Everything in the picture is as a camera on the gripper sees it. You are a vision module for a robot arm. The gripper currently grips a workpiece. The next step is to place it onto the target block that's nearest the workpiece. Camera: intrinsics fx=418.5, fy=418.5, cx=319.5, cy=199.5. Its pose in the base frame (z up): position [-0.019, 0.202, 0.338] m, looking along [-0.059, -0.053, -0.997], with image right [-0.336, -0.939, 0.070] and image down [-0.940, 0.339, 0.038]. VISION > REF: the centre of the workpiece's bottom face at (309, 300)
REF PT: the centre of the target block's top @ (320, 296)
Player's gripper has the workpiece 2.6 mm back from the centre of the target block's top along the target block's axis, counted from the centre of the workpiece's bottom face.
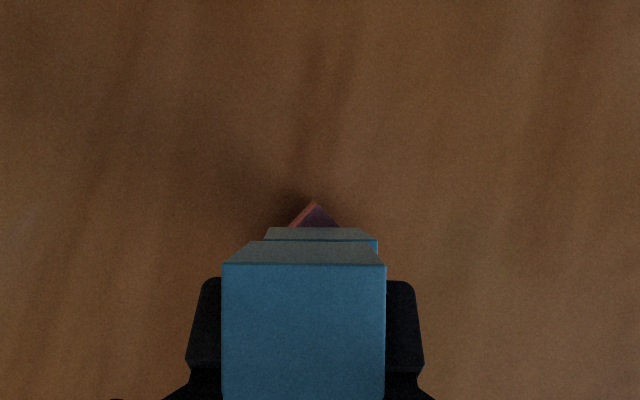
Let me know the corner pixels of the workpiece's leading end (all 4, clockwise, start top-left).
(250, 240), (369, 241), (367, 359), (249, 357)
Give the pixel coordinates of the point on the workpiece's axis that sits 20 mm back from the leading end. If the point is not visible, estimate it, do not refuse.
(305, 326)
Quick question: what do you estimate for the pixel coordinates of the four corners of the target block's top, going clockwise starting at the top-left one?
(262, 238), (378, 238), (376, 353), (261, 355)
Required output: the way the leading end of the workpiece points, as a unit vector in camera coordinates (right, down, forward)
[0.01, -0.04, 1.00]
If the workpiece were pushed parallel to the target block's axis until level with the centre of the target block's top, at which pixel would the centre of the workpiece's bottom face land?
(308, 297)
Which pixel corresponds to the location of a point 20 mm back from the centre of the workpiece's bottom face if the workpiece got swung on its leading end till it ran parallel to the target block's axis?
(313, 326)
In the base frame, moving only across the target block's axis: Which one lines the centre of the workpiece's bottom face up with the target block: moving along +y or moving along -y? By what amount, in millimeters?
3 mm -y
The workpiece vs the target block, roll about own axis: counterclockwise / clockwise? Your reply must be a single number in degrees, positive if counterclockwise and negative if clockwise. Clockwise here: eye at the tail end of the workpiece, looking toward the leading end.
0.0
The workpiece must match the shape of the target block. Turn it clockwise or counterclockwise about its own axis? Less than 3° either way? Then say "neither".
neither
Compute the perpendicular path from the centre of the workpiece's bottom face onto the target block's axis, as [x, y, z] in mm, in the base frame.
[-0.9, -2.9, 0.0]
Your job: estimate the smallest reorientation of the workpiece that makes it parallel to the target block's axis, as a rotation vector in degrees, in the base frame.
[4, -2, 0]
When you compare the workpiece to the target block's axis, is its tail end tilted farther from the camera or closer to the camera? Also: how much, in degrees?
1.0° closer
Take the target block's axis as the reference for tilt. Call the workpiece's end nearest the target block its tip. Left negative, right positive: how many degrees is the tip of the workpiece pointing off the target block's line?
4.5°
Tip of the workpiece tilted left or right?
Right
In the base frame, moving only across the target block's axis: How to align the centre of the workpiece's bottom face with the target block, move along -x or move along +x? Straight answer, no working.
-x
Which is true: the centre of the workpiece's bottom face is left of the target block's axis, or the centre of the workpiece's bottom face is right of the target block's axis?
Left
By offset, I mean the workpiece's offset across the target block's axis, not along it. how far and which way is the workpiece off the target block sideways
3 mm left
